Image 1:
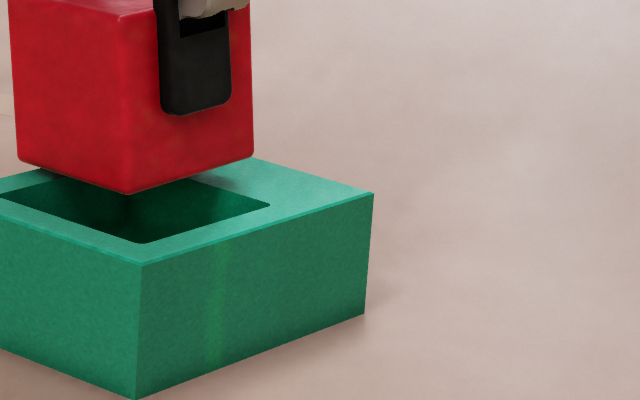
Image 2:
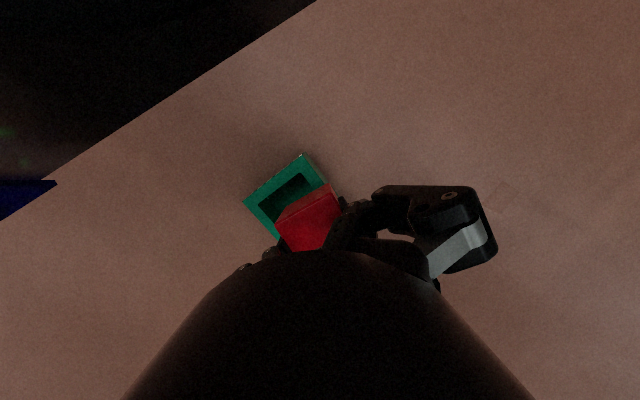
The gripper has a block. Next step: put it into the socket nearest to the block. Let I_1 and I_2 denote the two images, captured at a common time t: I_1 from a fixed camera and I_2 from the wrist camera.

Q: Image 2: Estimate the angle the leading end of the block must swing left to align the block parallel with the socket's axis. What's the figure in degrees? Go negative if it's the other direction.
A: 1

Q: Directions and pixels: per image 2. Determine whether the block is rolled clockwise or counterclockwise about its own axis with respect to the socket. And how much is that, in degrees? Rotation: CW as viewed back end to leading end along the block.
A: Clockwise, 6 deg

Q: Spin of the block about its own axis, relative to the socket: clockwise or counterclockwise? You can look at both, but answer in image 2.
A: Clockwise

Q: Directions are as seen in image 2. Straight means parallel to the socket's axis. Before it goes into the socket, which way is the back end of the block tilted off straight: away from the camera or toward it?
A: The back end is tilted 5° toward the camera.

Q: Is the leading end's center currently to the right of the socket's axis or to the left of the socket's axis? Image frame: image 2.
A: Right
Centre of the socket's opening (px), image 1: [135, 200]
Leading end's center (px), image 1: [136, 160]
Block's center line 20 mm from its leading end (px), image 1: [132, 91]
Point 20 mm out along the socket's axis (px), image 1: [138, 129]
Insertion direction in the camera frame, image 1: [-0.07, 0.95, 0.29]
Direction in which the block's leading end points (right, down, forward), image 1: [0.02, 0.95, 0.32]
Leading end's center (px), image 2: [319, 215]
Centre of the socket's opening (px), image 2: [295, 209]
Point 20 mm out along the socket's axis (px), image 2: [292, 217]
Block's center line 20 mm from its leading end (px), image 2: [319, 222]
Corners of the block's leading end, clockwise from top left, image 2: [284, 207], [328, 181], [353, 224], [310, 246]
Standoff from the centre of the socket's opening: 4.4 mm
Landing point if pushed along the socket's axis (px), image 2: [319, 213]
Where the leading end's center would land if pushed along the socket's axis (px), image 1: [135, 175]
